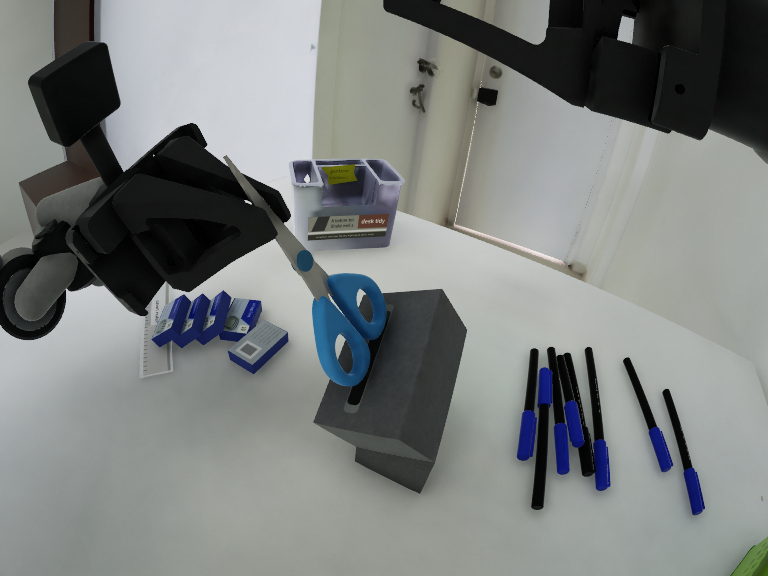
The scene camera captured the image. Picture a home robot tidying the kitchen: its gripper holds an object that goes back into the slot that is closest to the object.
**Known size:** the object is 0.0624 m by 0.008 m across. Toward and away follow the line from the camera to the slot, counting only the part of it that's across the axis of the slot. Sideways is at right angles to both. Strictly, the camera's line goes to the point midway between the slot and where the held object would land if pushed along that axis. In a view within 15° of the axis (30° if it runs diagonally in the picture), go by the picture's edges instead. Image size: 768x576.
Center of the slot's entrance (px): (369, 355)
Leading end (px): (371, 349)
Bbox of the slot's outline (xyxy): [348, 310, 389, 404]
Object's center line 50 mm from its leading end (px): (327, 293)
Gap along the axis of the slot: 3.9 mm
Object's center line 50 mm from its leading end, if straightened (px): (320, 298)
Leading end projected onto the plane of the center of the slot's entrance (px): (374, 352)
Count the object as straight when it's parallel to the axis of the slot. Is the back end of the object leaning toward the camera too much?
Yes
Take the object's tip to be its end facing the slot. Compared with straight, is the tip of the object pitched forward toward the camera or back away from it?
The tip is pitched back away from the camera.
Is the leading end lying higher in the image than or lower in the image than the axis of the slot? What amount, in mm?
Higher, 3.3 mm
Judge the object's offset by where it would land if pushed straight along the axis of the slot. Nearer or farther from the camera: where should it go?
farther
